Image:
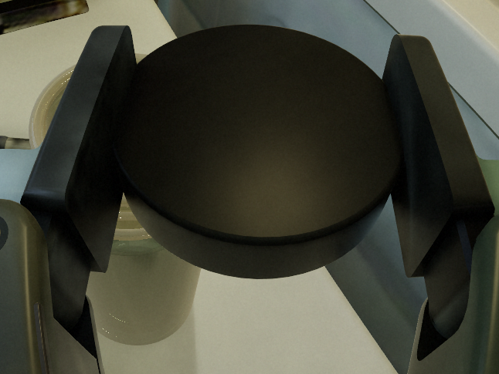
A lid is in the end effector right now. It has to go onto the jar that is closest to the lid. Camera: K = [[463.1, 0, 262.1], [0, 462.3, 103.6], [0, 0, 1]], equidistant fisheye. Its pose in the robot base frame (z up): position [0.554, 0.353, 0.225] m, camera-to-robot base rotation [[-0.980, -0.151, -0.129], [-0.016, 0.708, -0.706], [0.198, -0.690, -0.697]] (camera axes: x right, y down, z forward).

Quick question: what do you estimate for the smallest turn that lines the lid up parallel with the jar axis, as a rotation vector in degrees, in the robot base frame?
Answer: [0, -8, 0]
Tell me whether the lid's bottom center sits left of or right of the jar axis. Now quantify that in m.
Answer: 0.0268 m right
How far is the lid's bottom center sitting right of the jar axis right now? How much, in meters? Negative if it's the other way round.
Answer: 0.0268
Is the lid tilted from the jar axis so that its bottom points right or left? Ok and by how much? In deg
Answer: 8° right
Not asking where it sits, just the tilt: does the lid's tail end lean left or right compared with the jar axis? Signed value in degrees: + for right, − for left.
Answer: -8
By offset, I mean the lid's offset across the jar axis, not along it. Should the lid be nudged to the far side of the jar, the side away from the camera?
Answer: Yes
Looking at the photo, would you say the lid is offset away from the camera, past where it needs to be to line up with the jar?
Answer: No
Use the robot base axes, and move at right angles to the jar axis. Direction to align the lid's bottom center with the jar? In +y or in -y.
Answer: -y
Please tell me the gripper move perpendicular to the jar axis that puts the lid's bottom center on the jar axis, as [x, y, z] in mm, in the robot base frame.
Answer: [27.2, -11.8, 0.0]
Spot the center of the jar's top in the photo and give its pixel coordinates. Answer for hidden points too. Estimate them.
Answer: (127, 115)
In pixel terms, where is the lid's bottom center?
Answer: (255, 156)
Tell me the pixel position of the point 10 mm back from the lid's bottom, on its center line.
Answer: (257, 121)
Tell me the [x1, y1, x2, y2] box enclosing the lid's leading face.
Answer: [120, 69, 387, 279]
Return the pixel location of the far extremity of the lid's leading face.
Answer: (254, 67)
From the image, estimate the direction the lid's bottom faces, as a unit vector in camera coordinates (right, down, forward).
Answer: [-0.06, 0.70, 0.71]
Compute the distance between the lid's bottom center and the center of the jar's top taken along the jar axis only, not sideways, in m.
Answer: 0.0070
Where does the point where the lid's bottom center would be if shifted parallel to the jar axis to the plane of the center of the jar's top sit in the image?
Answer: (248, 177)
